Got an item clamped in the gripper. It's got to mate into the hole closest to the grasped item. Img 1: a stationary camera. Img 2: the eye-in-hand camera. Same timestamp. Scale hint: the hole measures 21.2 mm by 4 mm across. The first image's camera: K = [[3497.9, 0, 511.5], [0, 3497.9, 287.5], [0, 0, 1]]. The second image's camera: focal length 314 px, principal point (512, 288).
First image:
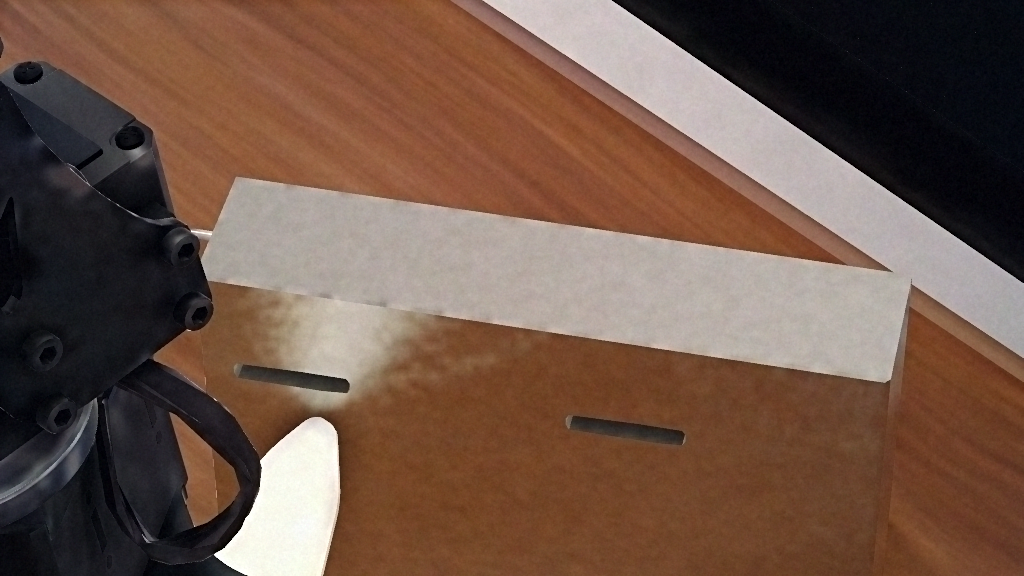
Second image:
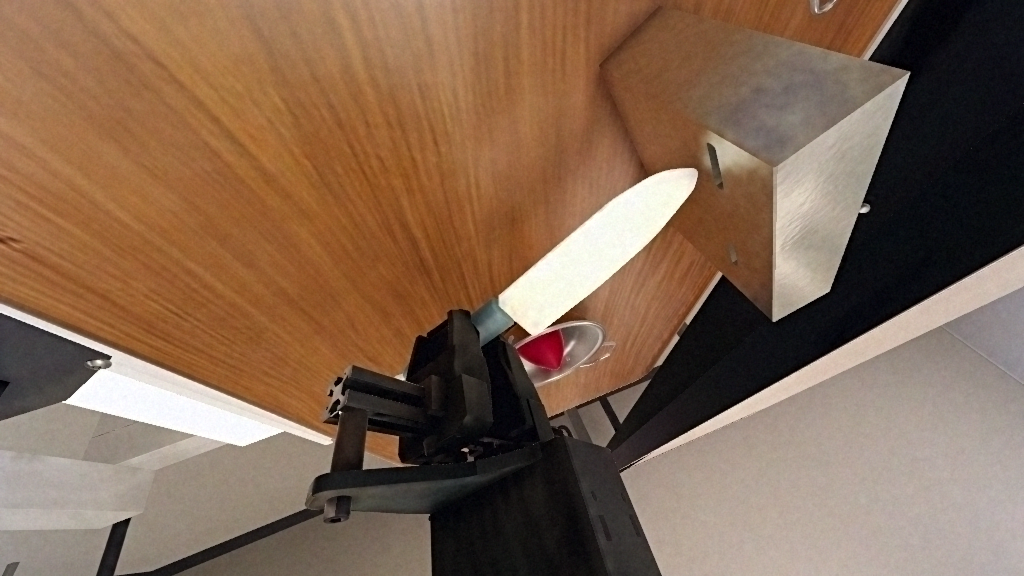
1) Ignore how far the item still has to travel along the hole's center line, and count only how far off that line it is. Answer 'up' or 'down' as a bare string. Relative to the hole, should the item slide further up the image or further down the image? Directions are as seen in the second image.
down
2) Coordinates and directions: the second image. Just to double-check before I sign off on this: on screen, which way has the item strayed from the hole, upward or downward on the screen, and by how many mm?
Upward, 2.9 mm
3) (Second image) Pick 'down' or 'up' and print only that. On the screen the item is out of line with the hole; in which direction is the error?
up
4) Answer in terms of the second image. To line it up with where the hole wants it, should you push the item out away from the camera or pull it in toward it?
Pull in
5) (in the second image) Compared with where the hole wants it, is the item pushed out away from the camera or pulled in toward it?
Pushed out
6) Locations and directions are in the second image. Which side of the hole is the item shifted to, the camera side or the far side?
The far side, 8.2 mm.
